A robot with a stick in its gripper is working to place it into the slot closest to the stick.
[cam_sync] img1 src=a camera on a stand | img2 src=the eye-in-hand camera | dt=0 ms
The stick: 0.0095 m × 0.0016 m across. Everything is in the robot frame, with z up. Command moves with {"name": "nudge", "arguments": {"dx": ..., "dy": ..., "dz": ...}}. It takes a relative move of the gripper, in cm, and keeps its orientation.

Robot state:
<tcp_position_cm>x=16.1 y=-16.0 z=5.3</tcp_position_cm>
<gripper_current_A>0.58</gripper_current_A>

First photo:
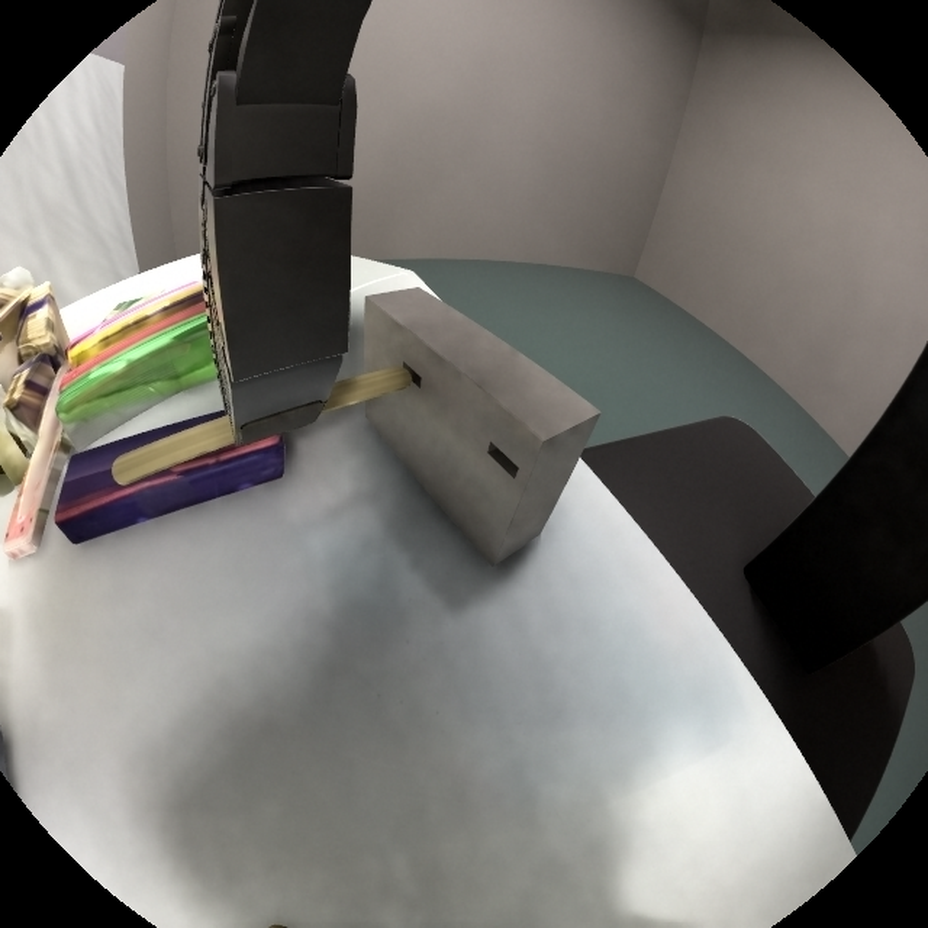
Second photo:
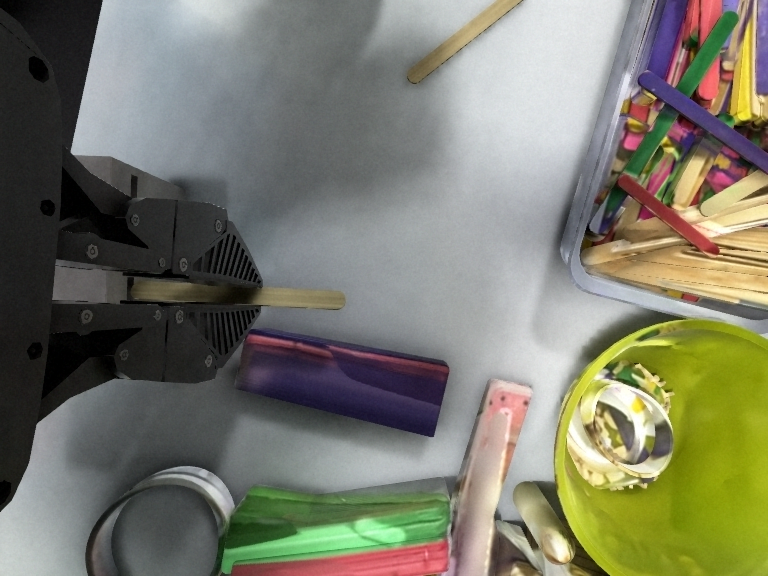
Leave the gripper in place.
{"name": "nudge", "arguments": {"dx": 0.0, "dy": 0.0, "dz": 0.0}}
